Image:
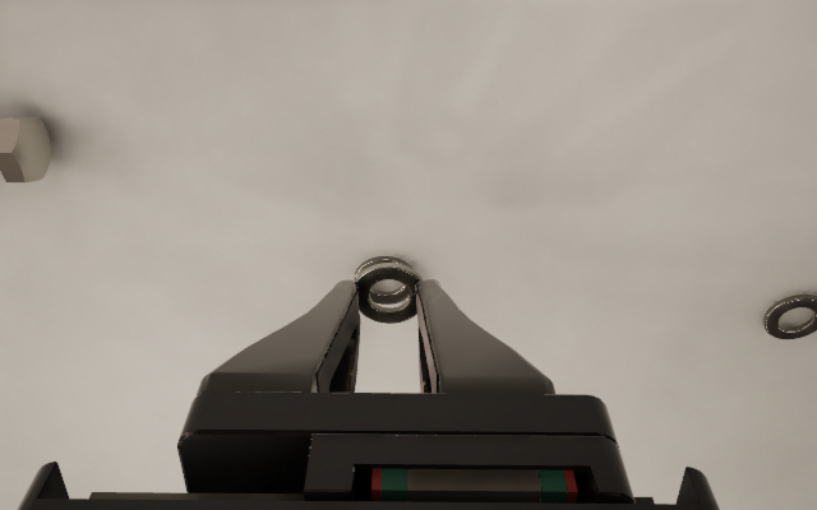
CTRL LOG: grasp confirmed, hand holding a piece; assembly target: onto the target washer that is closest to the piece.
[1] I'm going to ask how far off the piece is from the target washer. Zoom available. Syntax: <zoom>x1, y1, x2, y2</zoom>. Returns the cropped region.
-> <zoom>210, 30, 520, 340</zoom>
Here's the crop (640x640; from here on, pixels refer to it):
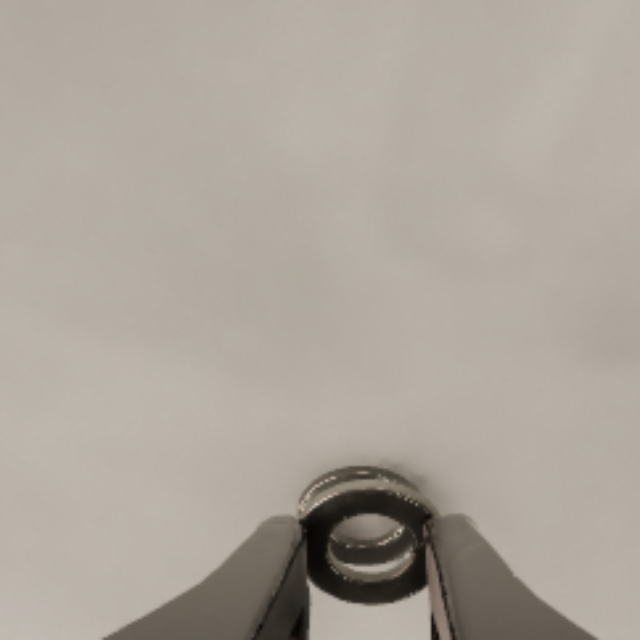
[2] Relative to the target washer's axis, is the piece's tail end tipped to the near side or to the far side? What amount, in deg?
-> 6 deg to the near side
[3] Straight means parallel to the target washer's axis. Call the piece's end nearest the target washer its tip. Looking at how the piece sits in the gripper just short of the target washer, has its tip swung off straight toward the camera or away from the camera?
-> Its tip has swung 6° away from the camera.
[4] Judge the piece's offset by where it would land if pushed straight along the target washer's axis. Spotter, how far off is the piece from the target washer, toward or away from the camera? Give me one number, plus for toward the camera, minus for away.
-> +23.2 mm
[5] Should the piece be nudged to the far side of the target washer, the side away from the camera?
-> Yes
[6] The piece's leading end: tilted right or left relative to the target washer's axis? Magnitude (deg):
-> 0 deg
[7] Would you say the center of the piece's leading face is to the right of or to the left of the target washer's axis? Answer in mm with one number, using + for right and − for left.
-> 1.3
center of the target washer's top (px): [362, 522]
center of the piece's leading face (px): [371, 539]
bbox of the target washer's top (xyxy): [296, 474, 428, 567]
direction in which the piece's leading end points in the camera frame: [0.00, -0.60, 0.80]
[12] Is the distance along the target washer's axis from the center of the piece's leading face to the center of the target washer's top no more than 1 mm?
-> no
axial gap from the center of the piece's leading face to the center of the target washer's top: 26.7 mm
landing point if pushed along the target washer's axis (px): [377, 404]
